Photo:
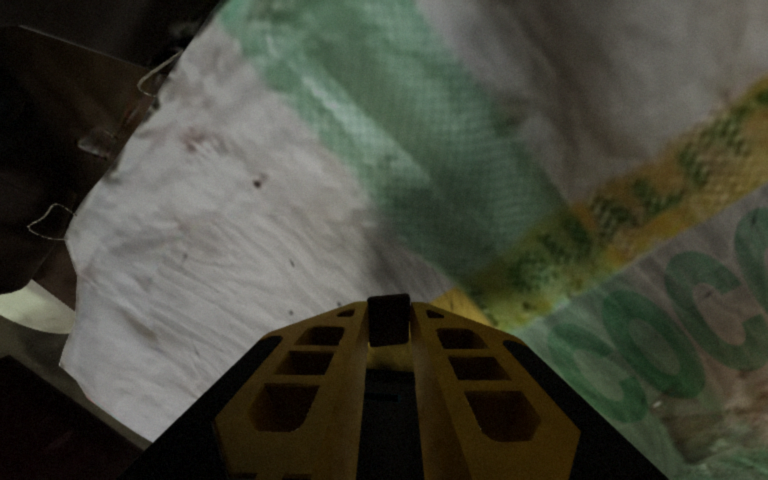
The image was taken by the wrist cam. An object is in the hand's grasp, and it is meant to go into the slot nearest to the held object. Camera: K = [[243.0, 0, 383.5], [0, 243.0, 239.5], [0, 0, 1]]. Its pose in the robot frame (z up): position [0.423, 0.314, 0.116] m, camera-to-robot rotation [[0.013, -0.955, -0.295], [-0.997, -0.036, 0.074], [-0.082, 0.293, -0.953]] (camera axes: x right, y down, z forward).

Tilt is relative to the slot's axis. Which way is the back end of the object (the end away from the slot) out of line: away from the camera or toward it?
Away from the camera

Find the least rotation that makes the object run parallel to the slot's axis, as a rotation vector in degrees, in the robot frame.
[0, -5, -1]

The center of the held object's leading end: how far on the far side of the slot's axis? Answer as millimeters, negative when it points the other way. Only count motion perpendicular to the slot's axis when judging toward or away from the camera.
4

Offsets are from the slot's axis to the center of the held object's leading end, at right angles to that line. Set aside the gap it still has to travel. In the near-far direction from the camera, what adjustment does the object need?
Move it nearer the camera.

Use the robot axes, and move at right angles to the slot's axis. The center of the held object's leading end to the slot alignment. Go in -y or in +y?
+y

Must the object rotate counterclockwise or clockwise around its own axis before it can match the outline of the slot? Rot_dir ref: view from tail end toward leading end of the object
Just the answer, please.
clockwise

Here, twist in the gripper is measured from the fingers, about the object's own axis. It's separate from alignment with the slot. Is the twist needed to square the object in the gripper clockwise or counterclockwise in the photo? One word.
clockwise

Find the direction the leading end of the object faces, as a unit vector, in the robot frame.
[-0.99, -0.01, -0.14]

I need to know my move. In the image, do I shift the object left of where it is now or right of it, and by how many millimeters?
Left of it, 4 mm

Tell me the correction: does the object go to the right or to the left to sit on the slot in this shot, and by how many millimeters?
To the left, 4 millimeters
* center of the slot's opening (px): [379, 397]
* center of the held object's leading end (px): [388, 343]
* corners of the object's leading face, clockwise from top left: [369, 344], [407, 339], [408, 343], [369, 348]
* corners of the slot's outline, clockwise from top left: [361, 392], [397, 395], [397, 402], [360, 399]
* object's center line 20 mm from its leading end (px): [388, 305]
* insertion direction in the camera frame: [0.01, 0.86, 0.50]
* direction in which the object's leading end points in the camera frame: [0.01, 0.91, 0.42]
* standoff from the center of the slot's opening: 32 mm
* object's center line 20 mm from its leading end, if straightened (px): [389, 308]
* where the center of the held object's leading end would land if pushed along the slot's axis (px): [388, 387]
